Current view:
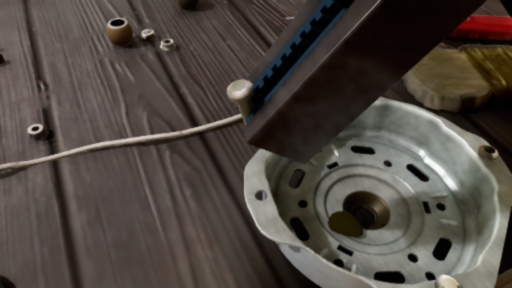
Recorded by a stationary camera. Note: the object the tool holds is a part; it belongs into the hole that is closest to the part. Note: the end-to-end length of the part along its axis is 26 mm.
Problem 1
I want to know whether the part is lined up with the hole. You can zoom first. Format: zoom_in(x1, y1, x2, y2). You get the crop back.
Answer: zoom_in(180, 10, 380, 210)
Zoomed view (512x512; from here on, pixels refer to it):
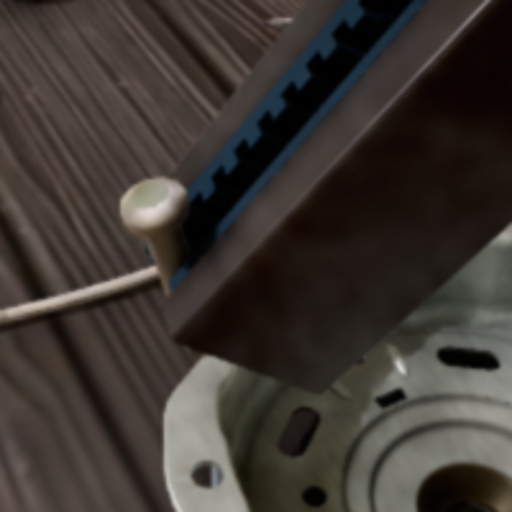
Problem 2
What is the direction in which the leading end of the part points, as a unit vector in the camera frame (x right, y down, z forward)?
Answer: [0.23, 0.62, 0.75]
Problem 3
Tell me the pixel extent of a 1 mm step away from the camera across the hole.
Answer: 5.9
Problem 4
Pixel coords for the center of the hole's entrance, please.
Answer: [207, 474]
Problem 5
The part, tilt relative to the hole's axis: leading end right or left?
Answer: right
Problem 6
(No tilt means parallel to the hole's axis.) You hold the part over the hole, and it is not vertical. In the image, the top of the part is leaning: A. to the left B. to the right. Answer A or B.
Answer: A
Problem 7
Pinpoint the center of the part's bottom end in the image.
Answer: [204, 347]
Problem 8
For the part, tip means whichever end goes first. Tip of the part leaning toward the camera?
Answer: No
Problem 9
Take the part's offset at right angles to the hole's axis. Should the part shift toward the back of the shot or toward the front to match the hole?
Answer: Toward the front
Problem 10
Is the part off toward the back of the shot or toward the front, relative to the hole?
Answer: Toward the back
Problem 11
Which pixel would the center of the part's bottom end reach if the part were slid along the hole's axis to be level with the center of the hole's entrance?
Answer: [197, 457]
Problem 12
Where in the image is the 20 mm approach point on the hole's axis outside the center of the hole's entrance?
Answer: [214, 376]
